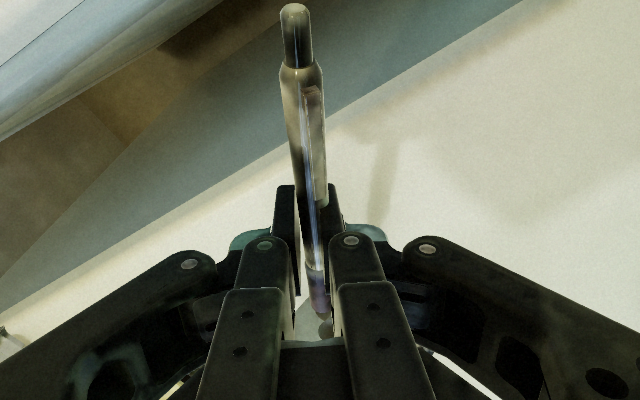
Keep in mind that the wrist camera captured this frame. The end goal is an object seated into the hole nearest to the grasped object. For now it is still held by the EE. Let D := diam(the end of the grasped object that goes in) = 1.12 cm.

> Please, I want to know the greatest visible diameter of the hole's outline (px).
24 px
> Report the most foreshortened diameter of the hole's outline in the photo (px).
22 px
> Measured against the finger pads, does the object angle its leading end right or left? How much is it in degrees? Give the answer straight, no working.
Right, 1.2°
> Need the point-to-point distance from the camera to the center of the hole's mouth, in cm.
21.6 cm
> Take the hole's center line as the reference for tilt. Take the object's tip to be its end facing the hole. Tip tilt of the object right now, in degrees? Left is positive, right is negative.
+4.6°
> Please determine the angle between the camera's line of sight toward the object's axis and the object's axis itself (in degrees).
26.2°
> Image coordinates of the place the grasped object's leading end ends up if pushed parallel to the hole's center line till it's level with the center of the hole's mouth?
[328, 334]
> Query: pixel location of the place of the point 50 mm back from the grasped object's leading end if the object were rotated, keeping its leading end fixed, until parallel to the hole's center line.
[308, 259]
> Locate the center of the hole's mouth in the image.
[329, 330]
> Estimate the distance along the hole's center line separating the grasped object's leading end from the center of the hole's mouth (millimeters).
17.9 mm
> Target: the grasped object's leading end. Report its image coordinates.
[324, 318]
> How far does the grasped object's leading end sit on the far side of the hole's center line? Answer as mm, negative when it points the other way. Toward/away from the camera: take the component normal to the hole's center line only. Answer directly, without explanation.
-1.5
